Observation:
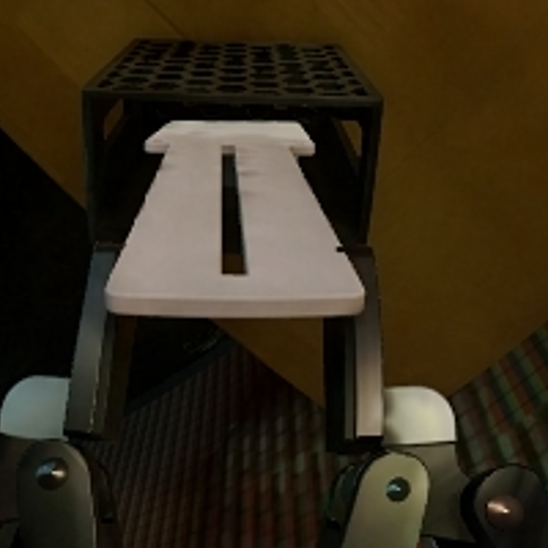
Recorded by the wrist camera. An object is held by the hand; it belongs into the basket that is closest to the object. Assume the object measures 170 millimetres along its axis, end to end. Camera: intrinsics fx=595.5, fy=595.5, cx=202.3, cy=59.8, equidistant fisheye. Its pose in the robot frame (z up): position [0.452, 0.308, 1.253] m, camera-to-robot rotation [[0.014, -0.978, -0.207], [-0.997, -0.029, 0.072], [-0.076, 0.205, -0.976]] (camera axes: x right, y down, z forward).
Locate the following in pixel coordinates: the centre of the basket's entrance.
[229, 171]
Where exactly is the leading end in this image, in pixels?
[234, 153]
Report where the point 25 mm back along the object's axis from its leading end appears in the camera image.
[236, 165]
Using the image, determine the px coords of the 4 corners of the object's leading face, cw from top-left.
[171, 120], [298, 121], [296, 185], [170, 184]
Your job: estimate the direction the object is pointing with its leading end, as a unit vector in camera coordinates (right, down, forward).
[0.03, -0.04, 1.00]
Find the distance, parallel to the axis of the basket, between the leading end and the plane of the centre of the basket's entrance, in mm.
Can't tell exactly from this far: roughly 0 to 17 mm. A closer look would settle it.
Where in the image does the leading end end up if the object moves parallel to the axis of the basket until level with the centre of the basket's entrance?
[234, 150]
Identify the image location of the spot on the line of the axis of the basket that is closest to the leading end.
[228, 175]
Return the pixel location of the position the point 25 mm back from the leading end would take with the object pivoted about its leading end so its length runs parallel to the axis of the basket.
[232, 176]
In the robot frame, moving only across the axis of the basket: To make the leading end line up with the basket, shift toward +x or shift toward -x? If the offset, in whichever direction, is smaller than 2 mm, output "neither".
-x
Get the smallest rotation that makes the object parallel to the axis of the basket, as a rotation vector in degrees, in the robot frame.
[-3, -10, 0]
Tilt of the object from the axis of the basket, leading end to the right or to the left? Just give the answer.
Left
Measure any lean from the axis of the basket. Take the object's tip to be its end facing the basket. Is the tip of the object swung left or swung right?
It's swung left.
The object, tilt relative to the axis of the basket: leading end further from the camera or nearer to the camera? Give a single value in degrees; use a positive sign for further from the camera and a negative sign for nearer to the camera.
10
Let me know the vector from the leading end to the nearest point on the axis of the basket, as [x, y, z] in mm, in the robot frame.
[-10.5, 2.1, 0.0]
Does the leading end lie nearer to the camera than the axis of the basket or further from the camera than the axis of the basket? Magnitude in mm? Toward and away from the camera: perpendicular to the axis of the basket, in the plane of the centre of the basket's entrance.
11 mm nearer
